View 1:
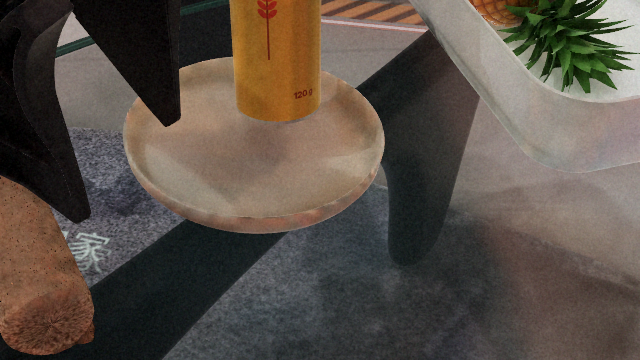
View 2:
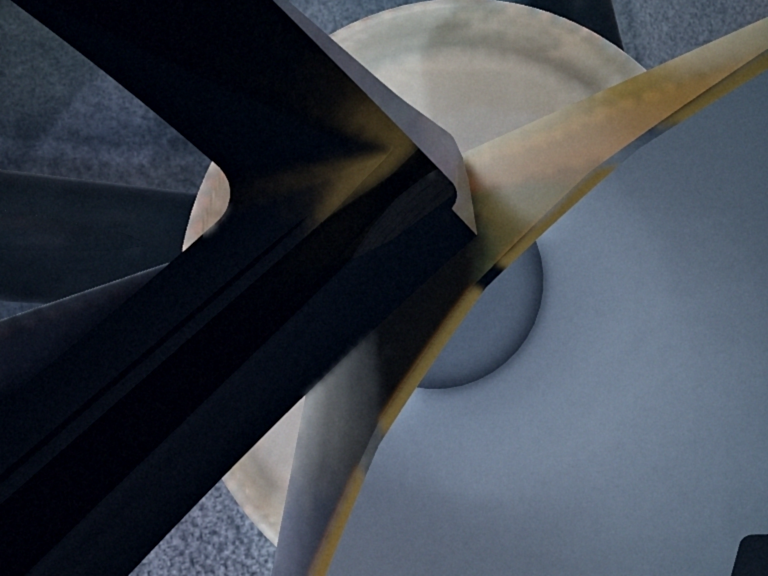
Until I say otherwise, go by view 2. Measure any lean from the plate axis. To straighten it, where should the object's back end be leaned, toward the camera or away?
It should be leaned away from the camera.
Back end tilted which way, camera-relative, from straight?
Toward the camera.
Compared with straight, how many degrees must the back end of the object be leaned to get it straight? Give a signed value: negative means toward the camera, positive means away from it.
+6°
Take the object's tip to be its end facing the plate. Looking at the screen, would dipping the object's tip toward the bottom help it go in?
Yes
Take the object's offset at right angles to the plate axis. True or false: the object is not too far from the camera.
True
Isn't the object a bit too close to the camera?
Yes
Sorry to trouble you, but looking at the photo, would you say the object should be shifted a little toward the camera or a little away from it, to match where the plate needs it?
away
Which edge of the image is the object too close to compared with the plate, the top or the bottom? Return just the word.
top
